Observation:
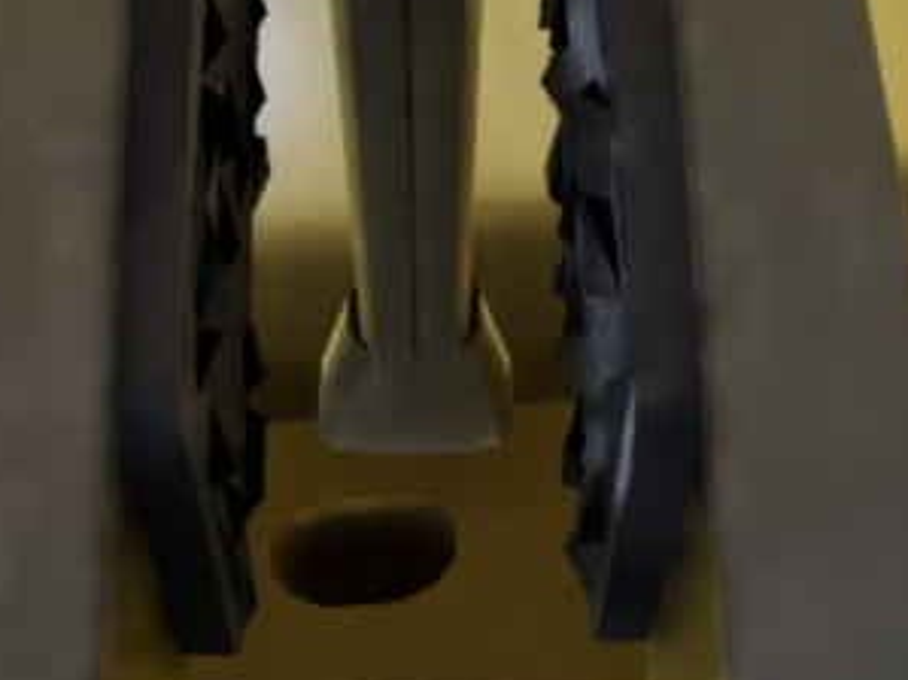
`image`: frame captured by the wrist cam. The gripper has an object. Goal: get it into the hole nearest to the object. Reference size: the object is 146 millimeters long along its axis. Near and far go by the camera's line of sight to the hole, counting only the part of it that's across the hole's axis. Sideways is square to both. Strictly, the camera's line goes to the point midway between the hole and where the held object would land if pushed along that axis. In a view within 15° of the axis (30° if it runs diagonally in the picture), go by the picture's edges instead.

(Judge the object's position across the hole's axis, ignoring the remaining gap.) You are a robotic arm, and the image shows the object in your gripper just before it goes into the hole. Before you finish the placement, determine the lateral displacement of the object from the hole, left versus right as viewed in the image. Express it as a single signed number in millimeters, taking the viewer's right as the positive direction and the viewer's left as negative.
+7.0 mm
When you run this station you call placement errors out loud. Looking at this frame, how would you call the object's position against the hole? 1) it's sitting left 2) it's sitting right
2
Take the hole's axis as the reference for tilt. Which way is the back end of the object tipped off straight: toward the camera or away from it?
The back end is tipped away from the camera.
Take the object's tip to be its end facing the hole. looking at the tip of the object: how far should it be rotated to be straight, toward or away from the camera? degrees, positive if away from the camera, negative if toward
+9°
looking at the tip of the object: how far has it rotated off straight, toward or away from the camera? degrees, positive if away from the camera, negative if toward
-9°
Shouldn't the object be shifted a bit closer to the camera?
No
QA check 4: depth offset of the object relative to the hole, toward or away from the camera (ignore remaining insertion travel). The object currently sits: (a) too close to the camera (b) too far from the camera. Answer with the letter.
a
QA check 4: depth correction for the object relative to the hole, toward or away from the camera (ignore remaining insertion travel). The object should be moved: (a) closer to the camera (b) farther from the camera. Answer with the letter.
b
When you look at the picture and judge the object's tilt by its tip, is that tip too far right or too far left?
The tip is too far left.
